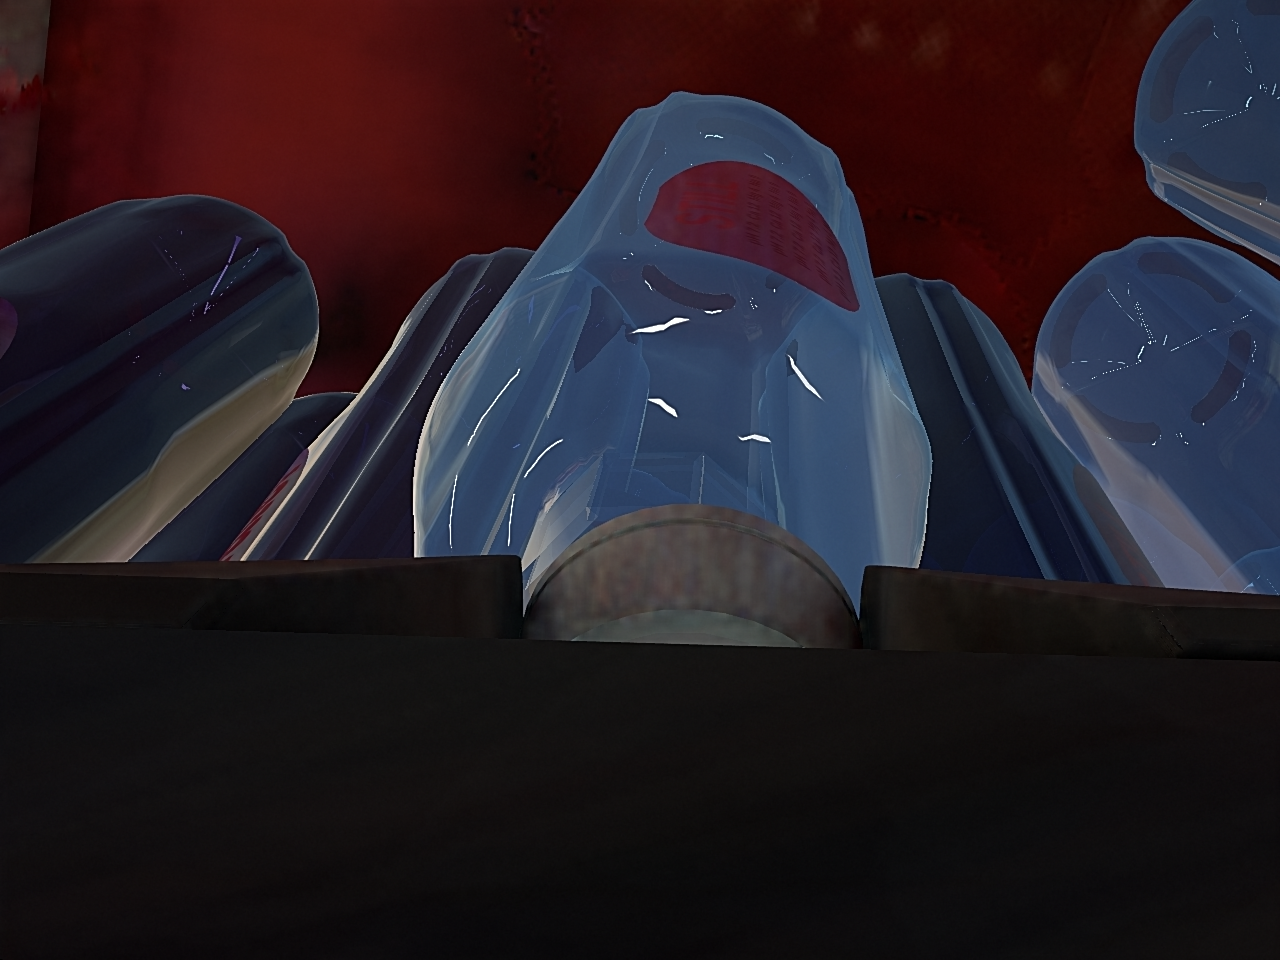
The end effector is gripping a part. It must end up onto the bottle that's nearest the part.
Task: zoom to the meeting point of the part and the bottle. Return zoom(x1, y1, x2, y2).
zoom(520, 280, 1180, 940)
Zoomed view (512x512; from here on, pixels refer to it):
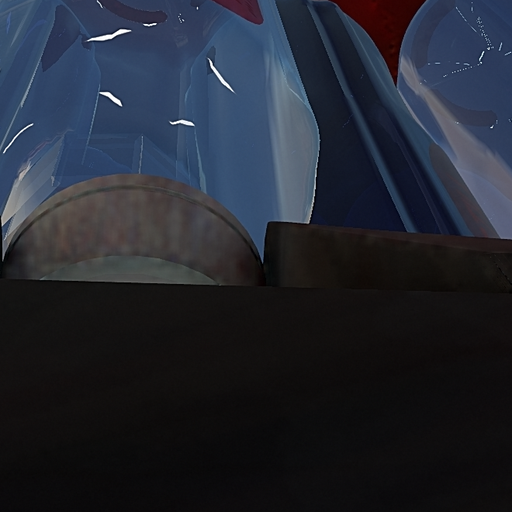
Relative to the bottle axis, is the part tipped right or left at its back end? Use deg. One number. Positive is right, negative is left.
1
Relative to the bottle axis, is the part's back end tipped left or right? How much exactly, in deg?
right, 1°
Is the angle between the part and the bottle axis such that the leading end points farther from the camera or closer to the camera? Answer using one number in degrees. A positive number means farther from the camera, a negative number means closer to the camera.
-3
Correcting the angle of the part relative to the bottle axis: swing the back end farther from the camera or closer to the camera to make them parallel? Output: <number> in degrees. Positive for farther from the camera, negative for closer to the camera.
-3
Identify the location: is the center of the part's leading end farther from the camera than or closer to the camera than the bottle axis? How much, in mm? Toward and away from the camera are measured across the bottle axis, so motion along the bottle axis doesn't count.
farther, 1.2 mm
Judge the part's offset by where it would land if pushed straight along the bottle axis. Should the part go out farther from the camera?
No
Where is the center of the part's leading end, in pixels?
(132, 293)
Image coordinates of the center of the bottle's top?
(99, 271)
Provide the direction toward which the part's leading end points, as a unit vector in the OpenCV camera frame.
[0.05, -0.39, 0.92]
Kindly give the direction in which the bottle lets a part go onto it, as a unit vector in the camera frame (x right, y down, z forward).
[0.07, -0.34, 0.94]
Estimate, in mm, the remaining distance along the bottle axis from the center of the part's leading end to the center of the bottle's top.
2.4 mm
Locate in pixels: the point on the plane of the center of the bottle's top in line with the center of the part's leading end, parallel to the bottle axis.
(132, 285)
